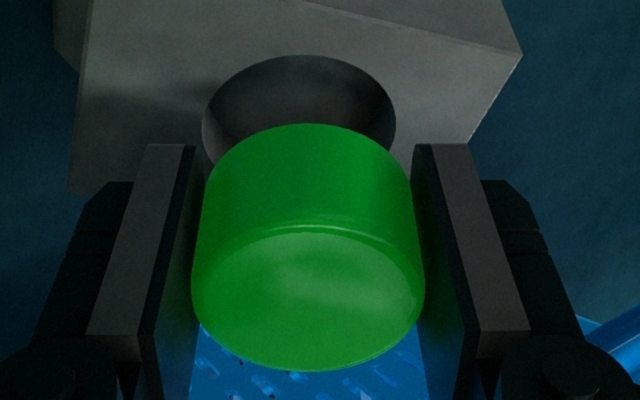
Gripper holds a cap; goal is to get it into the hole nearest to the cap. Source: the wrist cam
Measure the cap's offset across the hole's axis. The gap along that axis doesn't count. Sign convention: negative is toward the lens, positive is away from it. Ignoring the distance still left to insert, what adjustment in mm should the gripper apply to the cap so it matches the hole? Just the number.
2

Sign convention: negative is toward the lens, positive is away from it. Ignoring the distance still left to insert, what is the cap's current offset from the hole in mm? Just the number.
-2

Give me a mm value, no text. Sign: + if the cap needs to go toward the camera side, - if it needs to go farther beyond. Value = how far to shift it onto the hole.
-2

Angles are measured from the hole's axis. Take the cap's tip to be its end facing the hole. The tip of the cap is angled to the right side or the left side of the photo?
It is angled to the right side.

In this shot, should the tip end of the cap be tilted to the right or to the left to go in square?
It should be tilted to the left.

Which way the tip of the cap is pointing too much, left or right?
It points too much to the right.

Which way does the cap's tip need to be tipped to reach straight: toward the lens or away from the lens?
Toward the lens, by 7°.
